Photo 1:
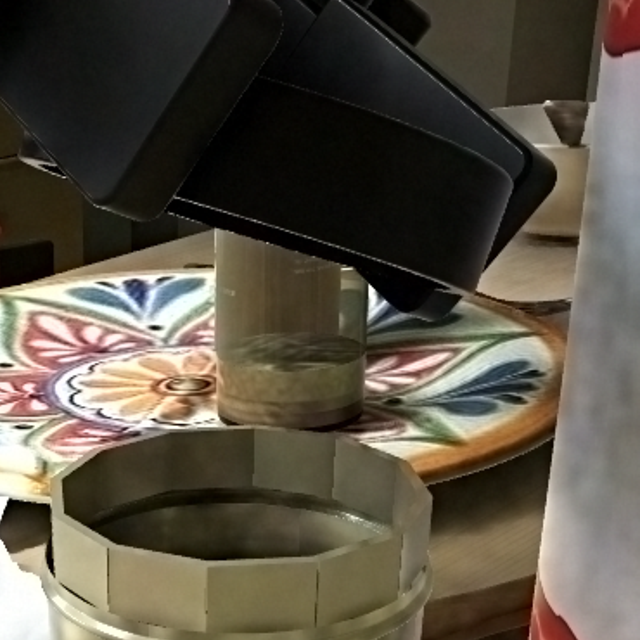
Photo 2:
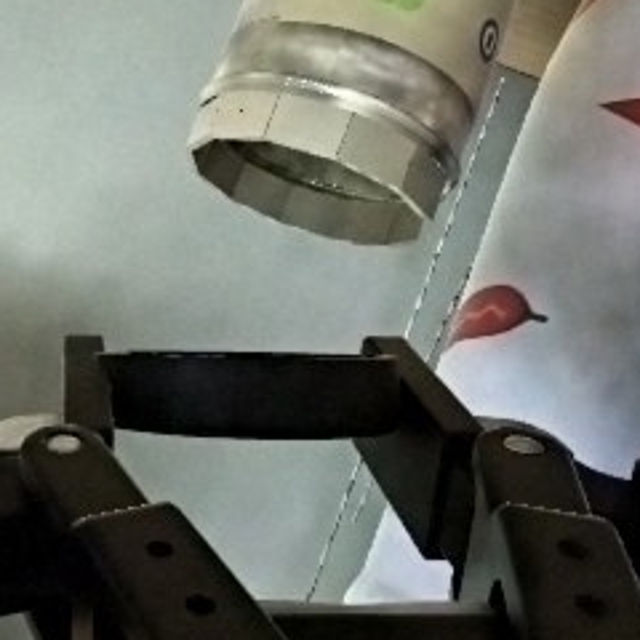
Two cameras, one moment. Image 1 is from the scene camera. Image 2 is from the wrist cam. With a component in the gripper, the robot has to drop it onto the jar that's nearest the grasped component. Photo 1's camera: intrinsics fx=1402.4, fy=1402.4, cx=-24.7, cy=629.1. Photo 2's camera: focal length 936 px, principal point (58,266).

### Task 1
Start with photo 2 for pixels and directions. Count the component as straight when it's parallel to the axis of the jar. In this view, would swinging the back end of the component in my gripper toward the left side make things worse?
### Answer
No

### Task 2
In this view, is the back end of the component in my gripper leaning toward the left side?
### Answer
No

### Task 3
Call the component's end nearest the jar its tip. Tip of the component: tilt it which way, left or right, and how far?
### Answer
21° to the right

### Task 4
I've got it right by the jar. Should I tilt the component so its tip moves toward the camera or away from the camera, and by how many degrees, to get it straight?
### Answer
Tip away from the camera, 9°

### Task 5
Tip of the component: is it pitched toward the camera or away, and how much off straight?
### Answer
Toward, 9°

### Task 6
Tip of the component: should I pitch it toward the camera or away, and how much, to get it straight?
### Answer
Away, 9°
